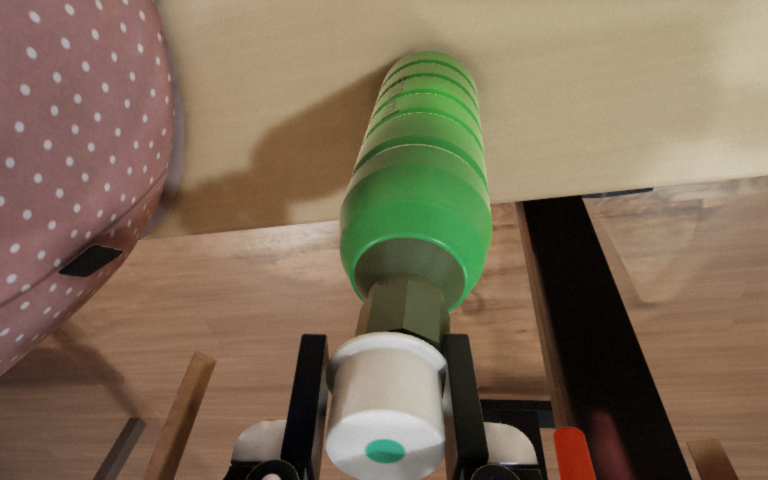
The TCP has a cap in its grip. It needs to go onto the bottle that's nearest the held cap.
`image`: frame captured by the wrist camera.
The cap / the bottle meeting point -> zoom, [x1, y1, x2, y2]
[280, 250, 510, 480]
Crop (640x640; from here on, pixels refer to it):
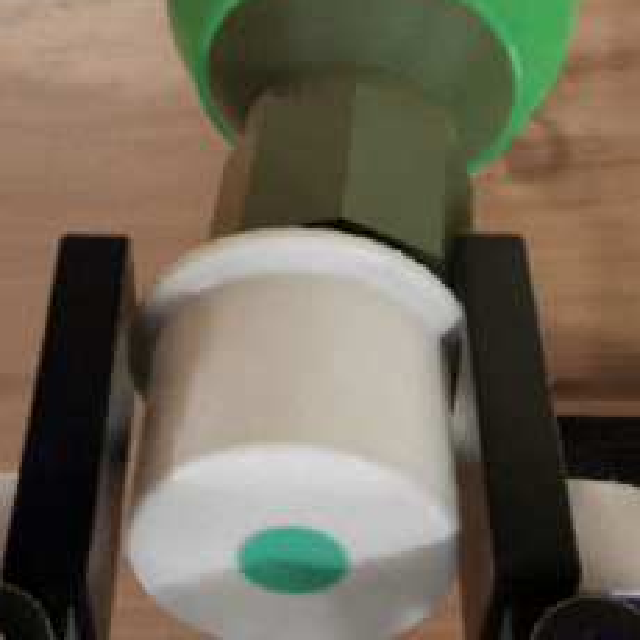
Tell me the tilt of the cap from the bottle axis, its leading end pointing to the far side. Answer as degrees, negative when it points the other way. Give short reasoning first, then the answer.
If it were straight, the cap would be seen about 55° from end-on
It's seen about 49° from end-on
Its rear end leans 55 - 49 = 6° to the near side, so its leading end points to the far side
So: +6
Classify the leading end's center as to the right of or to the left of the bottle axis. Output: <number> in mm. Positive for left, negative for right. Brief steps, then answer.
Leading end at (301, 351), bottle at (334, 307)
Gap along the axis ≈ 5.6 mm
Pushed straight on, it lands at (307, 307)
Its miss has a component of 27.1 px left
Scale that way ≈ 9.37 px/mm
Offset = 27.1 / 9.37 = 2.9 mm
So: +2.9
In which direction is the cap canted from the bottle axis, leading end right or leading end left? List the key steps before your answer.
Leading end at (301, 351)
20 mm back along its center line: (292, 525)
If it were straight, that would be at (276, 537)
The difference has a component of 14.9 px right
At about 11.0 px/mm, that's 14.9 / 11.0 = 1.4 mm
Its rear end leans asin(1.4 / 20) = 4° that way, so its leading end points left
So: left
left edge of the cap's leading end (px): (126, 336)
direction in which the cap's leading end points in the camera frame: [0.05, -0.54, 0.84]
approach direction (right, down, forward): [0.12, -0.62, 0.78]
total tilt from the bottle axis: 7 degrees
